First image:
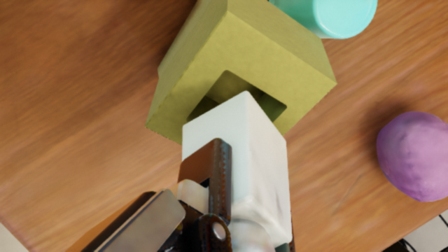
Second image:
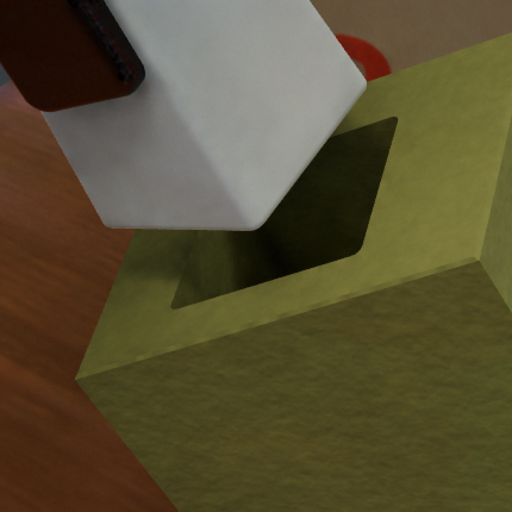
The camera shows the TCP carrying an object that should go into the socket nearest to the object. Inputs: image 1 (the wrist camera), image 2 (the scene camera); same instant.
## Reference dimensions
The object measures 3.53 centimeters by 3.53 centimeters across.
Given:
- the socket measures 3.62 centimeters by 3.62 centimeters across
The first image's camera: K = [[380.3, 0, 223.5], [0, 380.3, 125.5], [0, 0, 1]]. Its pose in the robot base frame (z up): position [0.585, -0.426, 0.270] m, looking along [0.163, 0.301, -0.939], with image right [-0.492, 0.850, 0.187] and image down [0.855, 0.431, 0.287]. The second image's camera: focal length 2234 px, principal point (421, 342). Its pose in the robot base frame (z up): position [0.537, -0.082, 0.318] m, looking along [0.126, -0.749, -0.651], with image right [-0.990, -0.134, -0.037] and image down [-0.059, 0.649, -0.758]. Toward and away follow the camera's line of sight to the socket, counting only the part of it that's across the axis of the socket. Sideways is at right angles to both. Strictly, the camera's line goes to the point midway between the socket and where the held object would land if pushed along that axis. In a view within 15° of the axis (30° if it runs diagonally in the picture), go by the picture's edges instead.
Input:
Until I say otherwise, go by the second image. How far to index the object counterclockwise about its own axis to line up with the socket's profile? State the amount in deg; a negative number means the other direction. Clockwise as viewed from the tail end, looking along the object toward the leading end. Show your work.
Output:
Across its leading end, its midline runs from (179, 232) to (293, 87)
Matched to the socket, that would run from (212, 228) to (261, 93)
So it's rolled about 22° clockwise
=> +22
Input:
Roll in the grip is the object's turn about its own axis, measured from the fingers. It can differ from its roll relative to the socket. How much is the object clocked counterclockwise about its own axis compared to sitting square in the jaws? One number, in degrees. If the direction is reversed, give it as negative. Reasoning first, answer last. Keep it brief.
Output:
Across its leading end, its midline runs from (179, 232) to (293, 87)
Square in the fingers, that would run from (192, 232) to (280, 89)
So it's rolled about 9° clockwise
=> -9
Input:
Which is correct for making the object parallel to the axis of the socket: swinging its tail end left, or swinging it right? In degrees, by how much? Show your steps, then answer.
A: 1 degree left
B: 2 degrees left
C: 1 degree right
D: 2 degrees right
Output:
Leading end at (237, 158)
20 mm back along its center line: (177, 62)
If it were straight, that would be at (173, 63)
The difference has a component of 3.8 px right
At about 6.39 px/mm, that's 3.8 / 6.39 = 0.6 mm
Its tail end leans asin(0.6 / 20) = 2° that way, so its leading end points left
=> B
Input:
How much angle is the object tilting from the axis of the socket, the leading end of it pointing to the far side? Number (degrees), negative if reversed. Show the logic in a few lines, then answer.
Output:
Leading end at (237, 158)
20 mm back along its center line: (177, 62)
If it were straight, that would be at (173, 63)
The difference has a component of 1.1 px to the near side
At about 2.6 px/mm, that's 1.1 / 2.6 = 0.4 mm
Its tail end leans asin(0.4 / 20) = 1° that way, so its leading end points to the far side
=> +1
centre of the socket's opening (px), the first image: (235, 113)
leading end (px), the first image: (235, 133)
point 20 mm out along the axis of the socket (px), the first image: (235, 141)
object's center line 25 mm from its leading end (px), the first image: (236, 171)
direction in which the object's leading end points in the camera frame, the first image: [0.01, -0.61, 0.79]
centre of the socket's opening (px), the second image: (285, 211)
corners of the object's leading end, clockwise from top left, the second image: (218, 90), (373, 84), (260, 234), (103, 231)
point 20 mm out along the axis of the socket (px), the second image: (223, 119)
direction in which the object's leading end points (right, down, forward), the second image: [0.43, 0.71, 0.56]
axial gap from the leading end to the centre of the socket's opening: 12.9 mm
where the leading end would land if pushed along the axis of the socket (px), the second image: (277, 216)
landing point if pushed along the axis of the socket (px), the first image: (235, 116)
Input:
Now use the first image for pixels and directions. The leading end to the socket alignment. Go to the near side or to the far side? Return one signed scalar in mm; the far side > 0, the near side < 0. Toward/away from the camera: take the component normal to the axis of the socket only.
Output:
-1.6
